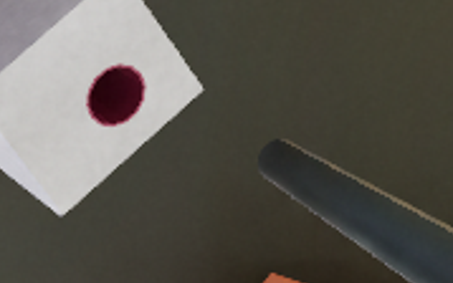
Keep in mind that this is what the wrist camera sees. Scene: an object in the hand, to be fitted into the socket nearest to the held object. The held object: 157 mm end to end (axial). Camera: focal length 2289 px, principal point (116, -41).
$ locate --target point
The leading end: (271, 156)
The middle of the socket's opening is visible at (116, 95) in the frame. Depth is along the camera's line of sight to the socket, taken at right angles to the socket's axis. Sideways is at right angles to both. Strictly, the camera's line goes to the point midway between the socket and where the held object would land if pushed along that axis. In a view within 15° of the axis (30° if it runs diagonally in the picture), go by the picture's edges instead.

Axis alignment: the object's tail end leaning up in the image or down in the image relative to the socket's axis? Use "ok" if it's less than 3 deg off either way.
ok
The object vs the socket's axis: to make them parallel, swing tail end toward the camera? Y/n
no
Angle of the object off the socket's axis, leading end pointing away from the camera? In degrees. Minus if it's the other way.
3.7
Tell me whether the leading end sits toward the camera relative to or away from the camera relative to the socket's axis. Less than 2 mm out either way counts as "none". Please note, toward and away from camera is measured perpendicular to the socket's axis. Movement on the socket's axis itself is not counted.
away
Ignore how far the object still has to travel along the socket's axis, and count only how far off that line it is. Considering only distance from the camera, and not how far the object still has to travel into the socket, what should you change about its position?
Move it closer to the camera
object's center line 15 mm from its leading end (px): (351, 206)
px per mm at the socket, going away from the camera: 8.4
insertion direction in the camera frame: [-0.45, -0.24, 0.86]
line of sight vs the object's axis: 32.9 deg
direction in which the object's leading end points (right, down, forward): [-0.40, -0.21, 0.89]
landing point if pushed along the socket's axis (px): (153, 82)
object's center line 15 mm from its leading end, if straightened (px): (359, 210)
